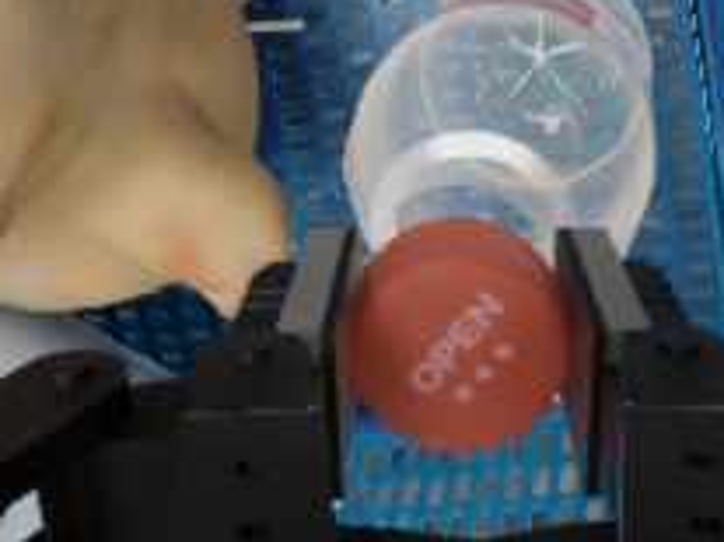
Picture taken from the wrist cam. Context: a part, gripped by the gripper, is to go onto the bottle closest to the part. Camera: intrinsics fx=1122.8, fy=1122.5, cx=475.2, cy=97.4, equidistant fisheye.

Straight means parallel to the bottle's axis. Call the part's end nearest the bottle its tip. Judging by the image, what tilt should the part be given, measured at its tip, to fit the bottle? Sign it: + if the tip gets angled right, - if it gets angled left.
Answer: 8°
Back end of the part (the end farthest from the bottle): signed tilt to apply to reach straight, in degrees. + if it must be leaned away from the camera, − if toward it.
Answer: 5°
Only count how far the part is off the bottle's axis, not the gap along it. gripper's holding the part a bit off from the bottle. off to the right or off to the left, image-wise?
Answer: to the right
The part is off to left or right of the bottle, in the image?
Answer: Right
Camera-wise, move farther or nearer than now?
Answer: Nearer
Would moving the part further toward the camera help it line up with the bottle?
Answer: Yes
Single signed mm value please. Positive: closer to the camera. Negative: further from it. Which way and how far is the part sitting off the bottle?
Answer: -5.1
